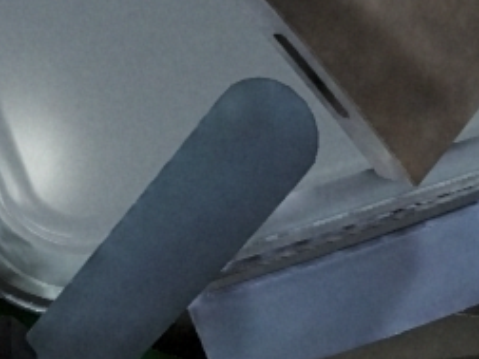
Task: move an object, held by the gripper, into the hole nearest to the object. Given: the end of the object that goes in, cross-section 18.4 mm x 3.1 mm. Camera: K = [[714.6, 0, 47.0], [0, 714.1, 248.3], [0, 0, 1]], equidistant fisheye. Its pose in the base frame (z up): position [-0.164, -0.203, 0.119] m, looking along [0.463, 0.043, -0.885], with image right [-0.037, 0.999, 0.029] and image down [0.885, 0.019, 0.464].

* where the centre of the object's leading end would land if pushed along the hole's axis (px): (312, 76)
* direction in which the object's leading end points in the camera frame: [0.65, -0.76, -0.01]
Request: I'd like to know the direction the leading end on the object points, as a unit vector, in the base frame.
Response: [-0.70, 0.64, -0.33]
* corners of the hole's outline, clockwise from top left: (270, 33), (282, 33), (353, 119), (340, 117)
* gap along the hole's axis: 4.2 mm
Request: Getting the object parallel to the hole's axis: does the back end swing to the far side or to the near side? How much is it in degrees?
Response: far side, 4.3 deg
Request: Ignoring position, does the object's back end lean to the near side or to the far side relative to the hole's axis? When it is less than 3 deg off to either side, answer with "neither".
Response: near side
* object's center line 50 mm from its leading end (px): (95, 334)
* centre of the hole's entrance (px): (313, 76)
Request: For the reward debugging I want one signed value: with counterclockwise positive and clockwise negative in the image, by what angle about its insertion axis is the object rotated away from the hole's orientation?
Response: 15.1°
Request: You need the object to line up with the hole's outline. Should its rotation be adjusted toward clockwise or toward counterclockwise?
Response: It should be adjusted toward clockwise.
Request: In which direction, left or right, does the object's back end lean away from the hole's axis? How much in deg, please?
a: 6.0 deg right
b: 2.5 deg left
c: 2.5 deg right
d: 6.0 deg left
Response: c
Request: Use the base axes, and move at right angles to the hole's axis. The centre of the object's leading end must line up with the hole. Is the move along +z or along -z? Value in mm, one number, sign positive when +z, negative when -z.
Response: 0.4
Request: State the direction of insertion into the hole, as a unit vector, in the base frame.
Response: [-0.71, 0.66, -0.24]
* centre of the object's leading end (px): (296, 94)
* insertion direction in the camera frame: [0.68, -0.73, -0.09]
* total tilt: 5.0 deg
